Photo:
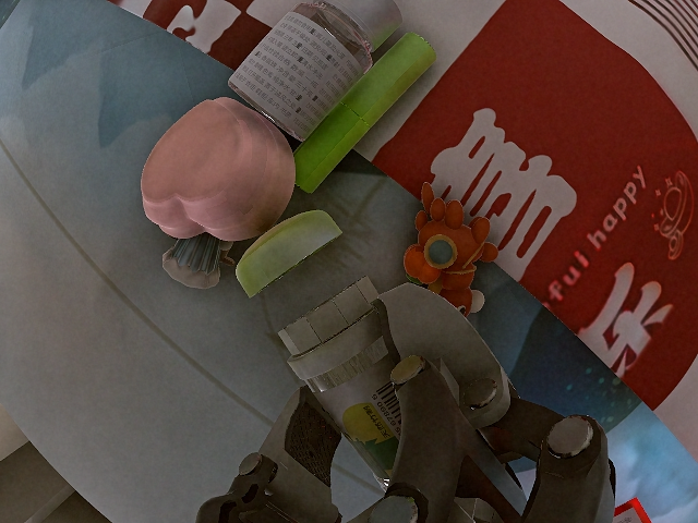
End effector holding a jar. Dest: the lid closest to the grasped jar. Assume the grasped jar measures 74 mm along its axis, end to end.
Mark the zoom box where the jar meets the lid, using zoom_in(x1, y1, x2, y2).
zoom_in(170, 200, 490, 520)
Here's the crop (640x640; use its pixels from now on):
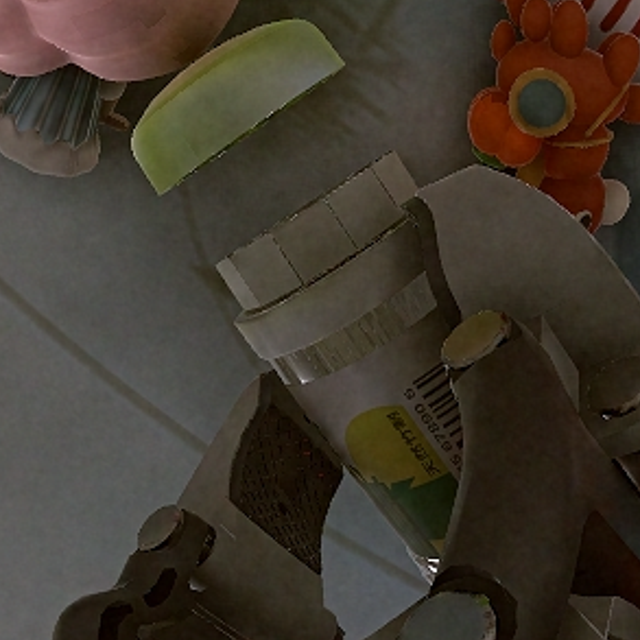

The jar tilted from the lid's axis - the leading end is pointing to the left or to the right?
right

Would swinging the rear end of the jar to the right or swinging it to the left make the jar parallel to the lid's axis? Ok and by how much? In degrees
right, 2 degrees

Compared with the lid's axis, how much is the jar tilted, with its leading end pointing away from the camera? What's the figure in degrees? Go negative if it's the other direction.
+5

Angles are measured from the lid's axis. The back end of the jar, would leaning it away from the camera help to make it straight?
Yes
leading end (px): [305, 207]
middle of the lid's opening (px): [252, 130]
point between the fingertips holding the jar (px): [401, 326]
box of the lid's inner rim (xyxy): [169, 72, 335, 188]
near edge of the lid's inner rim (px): [250, 128]
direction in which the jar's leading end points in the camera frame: [-0.55, -0.84, 0.04]
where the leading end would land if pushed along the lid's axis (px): [250, 129]
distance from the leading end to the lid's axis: 0.0121 m
